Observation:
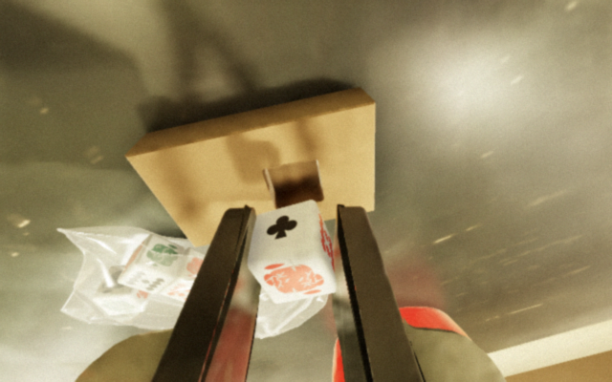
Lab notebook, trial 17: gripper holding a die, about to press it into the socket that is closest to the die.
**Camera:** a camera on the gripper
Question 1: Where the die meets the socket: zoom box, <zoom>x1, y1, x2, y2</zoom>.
<zoom>190, 130, 380, 320</zoom>
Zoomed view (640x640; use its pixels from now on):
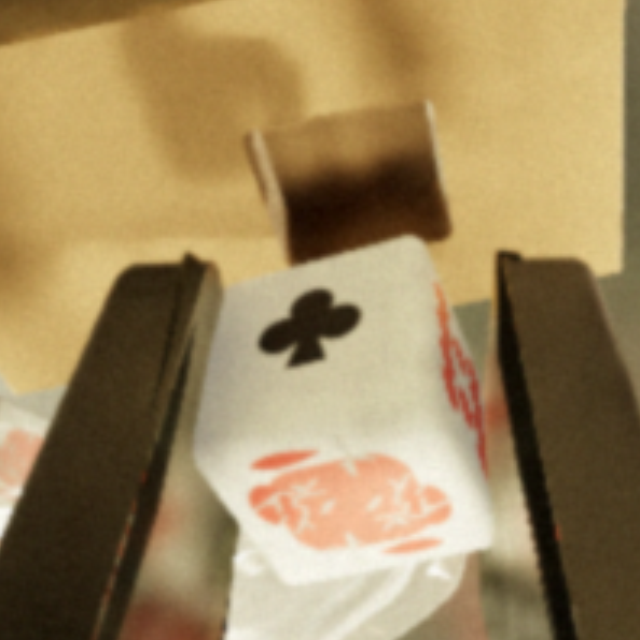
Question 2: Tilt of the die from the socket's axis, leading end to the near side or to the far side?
Far side
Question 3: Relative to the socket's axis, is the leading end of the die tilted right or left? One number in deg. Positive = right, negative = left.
+6
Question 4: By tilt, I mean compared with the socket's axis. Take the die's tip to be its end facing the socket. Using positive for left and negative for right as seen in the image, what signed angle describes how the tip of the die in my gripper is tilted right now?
-6°
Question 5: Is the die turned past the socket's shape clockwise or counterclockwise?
counterclockwise
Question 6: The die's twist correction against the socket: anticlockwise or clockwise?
The twist correction is clockwise.
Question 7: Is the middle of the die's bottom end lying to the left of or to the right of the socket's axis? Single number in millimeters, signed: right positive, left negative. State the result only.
-1
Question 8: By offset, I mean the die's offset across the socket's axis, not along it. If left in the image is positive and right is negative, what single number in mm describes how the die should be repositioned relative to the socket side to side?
-1 mm
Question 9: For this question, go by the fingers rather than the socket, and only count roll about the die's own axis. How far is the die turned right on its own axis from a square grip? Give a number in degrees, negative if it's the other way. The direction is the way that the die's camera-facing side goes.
-19
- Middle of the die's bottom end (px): [356, 329]
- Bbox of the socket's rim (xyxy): [238, 92, 454, 272]
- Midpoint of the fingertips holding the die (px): [357, 354]
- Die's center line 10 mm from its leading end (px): [350, 430]
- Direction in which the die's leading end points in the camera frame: [0.00, -0.56, 0.83]
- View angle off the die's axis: 43 deg
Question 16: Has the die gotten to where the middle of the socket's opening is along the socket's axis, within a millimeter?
No
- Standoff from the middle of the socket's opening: 18 mm
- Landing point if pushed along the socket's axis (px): [342, 193]
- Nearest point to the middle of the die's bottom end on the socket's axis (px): [371, 325]
